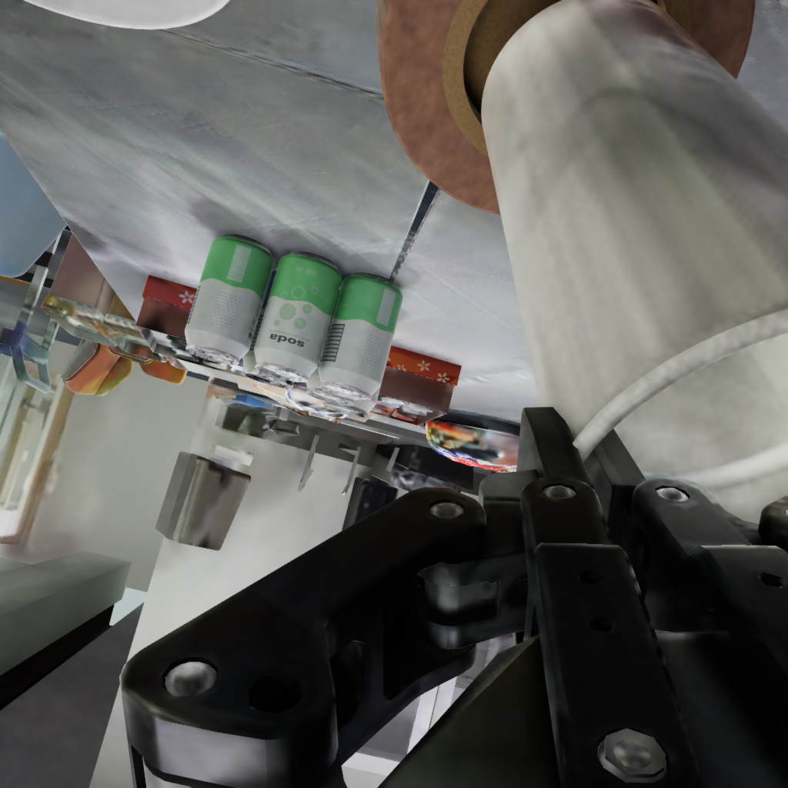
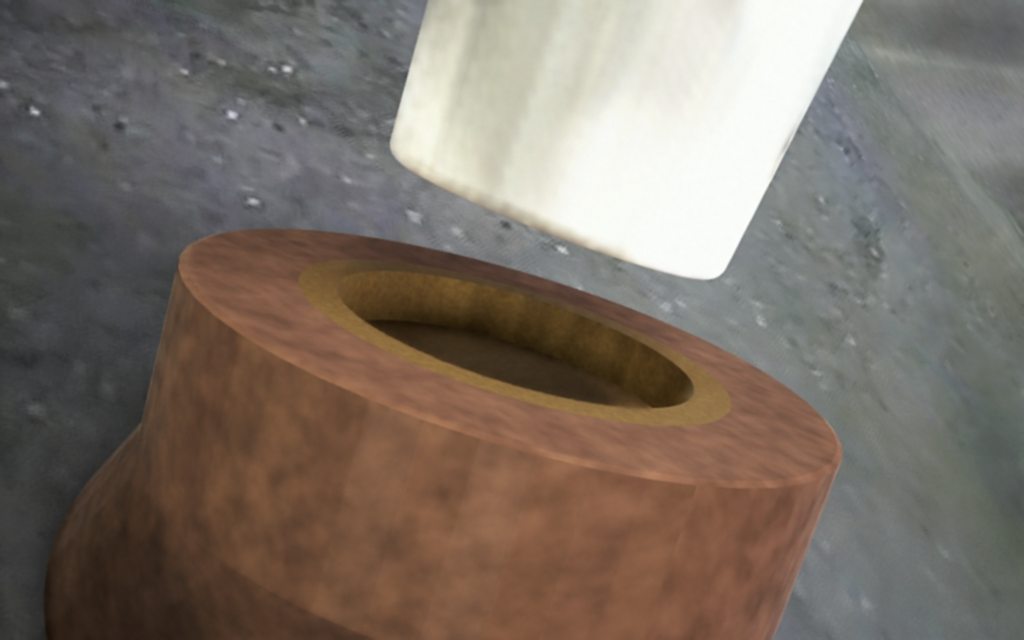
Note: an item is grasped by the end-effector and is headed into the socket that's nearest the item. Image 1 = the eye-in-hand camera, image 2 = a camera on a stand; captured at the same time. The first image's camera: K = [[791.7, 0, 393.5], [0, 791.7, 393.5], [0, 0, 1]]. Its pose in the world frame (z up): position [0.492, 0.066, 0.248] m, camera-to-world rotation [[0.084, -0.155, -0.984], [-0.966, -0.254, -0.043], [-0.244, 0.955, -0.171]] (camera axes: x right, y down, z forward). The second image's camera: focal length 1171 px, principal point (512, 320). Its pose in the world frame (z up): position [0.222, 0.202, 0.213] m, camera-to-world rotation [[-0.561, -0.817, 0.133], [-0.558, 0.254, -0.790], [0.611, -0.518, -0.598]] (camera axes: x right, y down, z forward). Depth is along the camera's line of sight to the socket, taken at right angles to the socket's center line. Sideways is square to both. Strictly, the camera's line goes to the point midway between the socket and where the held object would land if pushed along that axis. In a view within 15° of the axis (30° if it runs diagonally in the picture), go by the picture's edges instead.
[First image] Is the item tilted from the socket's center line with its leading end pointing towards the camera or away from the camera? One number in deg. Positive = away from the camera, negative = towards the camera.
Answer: -5
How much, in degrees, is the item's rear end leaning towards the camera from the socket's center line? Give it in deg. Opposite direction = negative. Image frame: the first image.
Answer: -5
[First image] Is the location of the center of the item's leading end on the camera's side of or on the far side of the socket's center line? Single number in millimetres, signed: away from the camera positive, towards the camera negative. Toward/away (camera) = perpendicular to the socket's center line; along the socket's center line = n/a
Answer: 0.1
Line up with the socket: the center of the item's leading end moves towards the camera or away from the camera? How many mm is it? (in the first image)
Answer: 0.1 mm towards
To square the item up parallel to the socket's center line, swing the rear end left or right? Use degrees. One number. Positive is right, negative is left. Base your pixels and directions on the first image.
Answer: -1
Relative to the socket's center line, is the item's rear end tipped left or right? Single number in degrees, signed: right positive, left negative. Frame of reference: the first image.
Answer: 1
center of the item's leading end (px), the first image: (580, 92)
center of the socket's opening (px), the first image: (565, 61)
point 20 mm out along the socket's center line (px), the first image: (578, 88)
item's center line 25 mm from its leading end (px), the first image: (603, 135)
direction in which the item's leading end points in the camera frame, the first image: [-0.12, -0.76, 0.64]
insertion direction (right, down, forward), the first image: [-0.06, -0.72, 0.69]
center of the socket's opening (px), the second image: (517, 333)
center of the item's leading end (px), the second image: (553, 216)
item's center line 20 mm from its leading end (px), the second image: (592, 113)
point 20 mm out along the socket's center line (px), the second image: (547, 232)
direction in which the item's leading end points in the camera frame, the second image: [-0.35, 0.92, 0.19]
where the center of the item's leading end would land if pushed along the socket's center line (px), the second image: (517, 333)
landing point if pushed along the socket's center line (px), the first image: (565, 61)
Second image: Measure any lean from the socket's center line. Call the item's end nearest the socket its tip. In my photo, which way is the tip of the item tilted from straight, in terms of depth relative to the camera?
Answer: Toward the camera
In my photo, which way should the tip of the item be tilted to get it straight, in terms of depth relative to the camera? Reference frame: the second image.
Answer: Away from the camera
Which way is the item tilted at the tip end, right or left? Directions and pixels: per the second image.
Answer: Left
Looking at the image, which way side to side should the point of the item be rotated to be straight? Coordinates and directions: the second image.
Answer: Right
